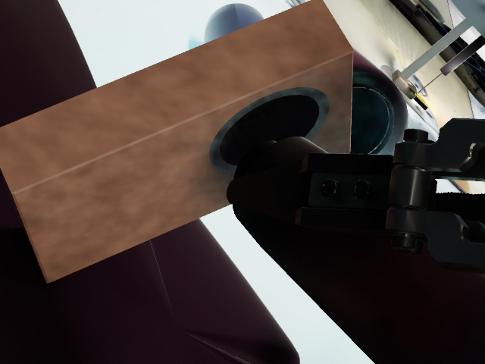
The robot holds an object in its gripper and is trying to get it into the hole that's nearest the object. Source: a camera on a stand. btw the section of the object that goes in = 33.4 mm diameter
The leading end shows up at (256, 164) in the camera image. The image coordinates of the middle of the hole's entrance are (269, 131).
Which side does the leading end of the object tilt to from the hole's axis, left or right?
left
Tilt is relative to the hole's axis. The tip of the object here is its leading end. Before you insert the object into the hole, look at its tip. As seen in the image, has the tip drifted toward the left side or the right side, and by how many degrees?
The left side, 16 degrees
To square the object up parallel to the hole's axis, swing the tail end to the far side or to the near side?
far side
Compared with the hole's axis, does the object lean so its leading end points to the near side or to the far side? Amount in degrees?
far side, 7 deg
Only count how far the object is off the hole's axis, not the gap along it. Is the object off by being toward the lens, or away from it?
Toward the lens, 5.7 mm.
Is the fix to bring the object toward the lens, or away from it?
Away from the lens, 5.7 mm.
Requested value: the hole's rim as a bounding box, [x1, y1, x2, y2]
[219, 94, 319, 165]
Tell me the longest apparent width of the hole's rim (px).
110 px
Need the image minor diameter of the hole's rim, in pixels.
53 px
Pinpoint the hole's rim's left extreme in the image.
(221, 158)
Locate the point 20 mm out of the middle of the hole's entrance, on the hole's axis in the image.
(298, 181)
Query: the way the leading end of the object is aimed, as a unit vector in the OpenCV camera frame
[-0.61, -0.56, 0.55]
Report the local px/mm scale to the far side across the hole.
1.5
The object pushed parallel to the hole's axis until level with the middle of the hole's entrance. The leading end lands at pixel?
(241, 136)
